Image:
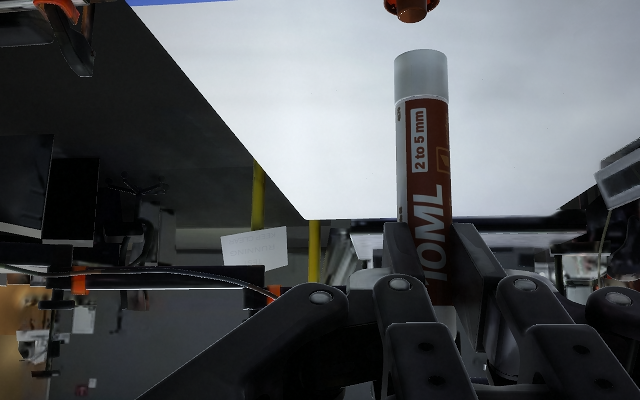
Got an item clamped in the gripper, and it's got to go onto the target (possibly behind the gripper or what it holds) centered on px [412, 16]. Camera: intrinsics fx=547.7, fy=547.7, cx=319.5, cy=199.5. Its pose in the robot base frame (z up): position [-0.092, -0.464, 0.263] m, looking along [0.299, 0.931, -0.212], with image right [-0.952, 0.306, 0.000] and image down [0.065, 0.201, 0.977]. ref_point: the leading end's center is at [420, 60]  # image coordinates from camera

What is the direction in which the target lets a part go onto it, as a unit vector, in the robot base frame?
[0.00, 0.00, -1.00]

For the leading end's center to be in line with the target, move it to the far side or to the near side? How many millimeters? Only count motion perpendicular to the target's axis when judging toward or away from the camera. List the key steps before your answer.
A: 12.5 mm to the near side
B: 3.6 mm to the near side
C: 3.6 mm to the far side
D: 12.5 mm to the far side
Leading end at [420, 60], target at [412, 16]
Gap along the axis ≈ 14.5 mm
Pushed straight on, it lands at [418, 21]
Its miss has a component of 5.5 px to the far side
Scale that way ≈ 1.54 px/mm
Offset = 5.5 / 1.54 = 3.6 mm
Answer: B

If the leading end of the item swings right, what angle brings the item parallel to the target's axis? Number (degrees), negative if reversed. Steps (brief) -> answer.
Leading end at [420, 60]
50 mm back along its center line: [424, 206]
If it were straight, that would be at [426, 205]
The difference has a component of 2.3 px left
At about 3.18 px/mm, that's 2.3 / 3.18 = 0.7 mm
Its rear end leans asin(0.7 / 50) = 1° that way, so its leading end points right
Answer: -1

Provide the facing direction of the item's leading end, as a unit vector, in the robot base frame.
[-0.02, -0.02, -1.00]

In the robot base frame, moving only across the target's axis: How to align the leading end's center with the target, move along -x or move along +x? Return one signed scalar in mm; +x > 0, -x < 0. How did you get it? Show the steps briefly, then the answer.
Move right ≈ -2.1 mm, along [-0.99, 0.12, 0.00]
Move to the far side ≈ -3.6 mm, along [0.12, 0.99, 0.00]
x: -2.1 × -0.99 + -3.6 × 0.12 = 1.6 mm
Answer: 1.6

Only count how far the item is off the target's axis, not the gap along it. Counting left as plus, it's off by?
-2.1 mm

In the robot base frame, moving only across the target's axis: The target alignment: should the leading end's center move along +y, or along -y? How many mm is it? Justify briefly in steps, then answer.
Move right ≈ -2.1 mm, along [-0.99, 0.12, 0.00]
Move to the far side ≈ -3.6 mm, along [0.12, 0.99, 0.00]
y: -2.1 × 0.12 + -3.6 × 0.99 = -3.8 mm
Answer: -y, 3.8 mm

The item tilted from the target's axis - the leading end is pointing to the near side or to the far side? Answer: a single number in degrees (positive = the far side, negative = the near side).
-1

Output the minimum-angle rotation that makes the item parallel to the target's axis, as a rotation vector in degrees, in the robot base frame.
[1, -1, 0]

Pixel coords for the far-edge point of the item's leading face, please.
[420, 71]

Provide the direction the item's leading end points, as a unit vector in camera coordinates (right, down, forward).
[0.01, -0.98, 0.19]
